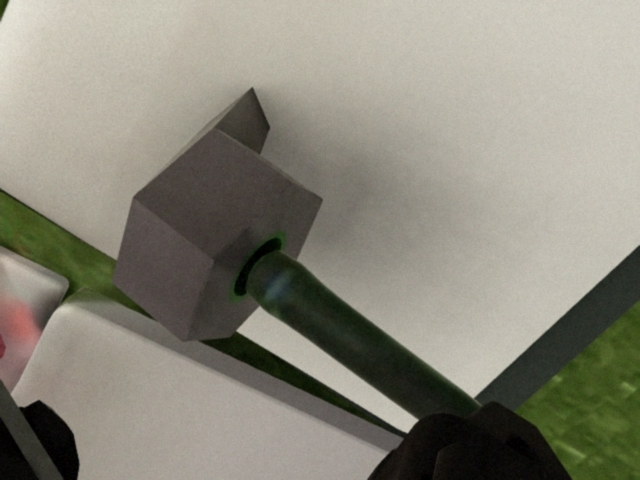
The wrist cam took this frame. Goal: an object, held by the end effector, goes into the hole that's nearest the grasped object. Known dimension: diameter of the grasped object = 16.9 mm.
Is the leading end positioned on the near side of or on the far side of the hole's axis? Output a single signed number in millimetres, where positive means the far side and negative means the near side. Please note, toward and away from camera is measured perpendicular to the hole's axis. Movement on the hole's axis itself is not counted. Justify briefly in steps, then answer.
Leading end at [257, 267], hole at [258, 267]
Gap along the axis ≈ 2.8 mm
Pushed straight in, it lands at [250, 262]
Its miss has a component of 8.9 px to the near side
Scale that way ≈ 1.13 px/mm
Offset = 8.9 / 1.13 = 7.9 mm
Final answer: -7.9
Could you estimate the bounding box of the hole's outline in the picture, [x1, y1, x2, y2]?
[234, 237, 281, 295]
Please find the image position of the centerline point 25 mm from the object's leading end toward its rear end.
[325, 318]
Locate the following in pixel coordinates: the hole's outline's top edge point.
[280, 238]
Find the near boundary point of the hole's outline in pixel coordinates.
[248, 259]
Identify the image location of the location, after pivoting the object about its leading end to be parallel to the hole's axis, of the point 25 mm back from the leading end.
[324, 318]
